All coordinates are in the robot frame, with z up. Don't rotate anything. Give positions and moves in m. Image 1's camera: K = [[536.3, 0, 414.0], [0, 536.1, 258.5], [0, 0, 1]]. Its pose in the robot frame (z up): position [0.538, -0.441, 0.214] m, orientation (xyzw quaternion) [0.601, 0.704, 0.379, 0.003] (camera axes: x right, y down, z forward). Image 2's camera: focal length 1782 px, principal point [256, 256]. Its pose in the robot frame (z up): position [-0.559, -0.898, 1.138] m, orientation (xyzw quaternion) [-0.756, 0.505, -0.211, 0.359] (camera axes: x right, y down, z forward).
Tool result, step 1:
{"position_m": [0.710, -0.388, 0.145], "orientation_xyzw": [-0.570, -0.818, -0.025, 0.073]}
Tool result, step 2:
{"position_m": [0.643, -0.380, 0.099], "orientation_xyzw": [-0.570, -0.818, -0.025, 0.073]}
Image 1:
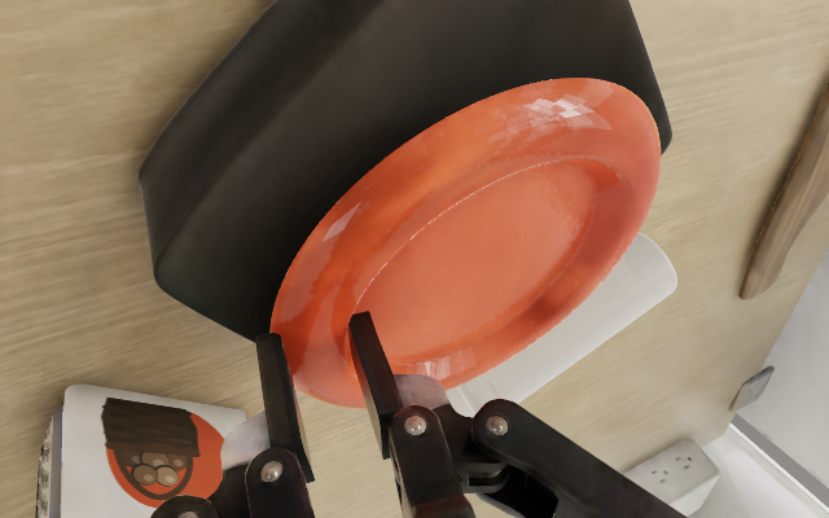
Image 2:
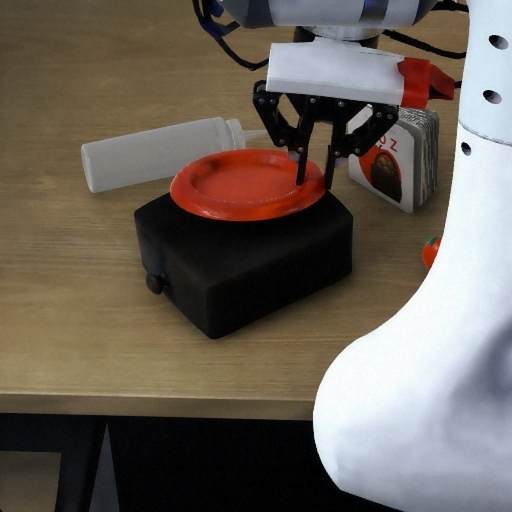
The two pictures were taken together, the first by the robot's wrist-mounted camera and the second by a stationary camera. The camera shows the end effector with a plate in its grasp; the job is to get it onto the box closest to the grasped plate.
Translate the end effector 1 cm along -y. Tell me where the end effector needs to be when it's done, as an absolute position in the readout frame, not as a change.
[0.643, -0.390, 0.099]
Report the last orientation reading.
[-0.570, -0.818, -0.025, 0.073]
